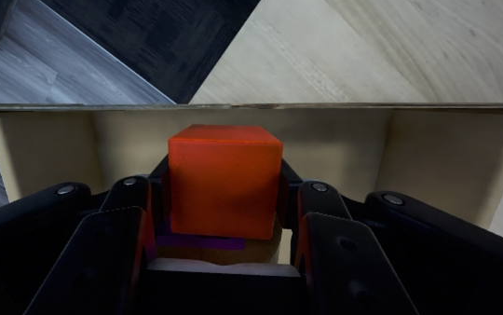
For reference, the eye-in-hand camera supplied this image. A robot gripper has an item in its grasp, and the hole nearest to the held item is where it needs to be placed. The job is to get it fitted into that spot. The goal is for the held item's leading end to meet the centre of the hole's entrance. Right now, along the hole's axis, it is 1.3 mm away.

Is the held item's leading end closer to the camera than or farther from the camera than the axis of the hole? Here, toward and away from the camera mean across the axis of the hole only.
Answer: Closer
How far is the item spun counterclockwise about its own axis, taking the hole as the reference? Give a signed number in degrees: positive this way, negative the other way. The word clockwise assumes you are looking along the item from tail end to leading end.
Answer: -1
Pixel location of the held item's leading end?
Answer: [222, 208]
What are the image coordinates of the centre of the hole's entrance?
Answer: [189, 205]
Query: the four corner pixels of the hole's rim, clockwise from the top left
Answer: [163, 184], [229, 187], [232, 239], [127, 233]
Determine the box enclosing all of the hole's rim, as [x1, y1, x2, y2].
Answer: [127, 184, 232, 239]
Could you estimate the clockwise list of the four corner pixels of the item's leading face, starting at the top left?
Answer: [191, 187], [256, 190], [272, 241], [170, 234]
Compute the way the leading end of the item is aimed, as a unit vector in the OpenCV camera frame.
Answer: [-0.03, 0.97, 0.24]
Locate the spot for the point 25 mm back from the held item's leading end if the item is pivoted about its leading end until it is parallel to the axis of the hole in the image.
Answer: [223, 172]
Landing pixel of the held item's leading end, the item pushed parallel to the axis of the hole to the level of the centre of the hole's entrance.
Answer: [222, 209]
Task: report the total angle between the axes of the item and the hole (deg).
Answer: 1
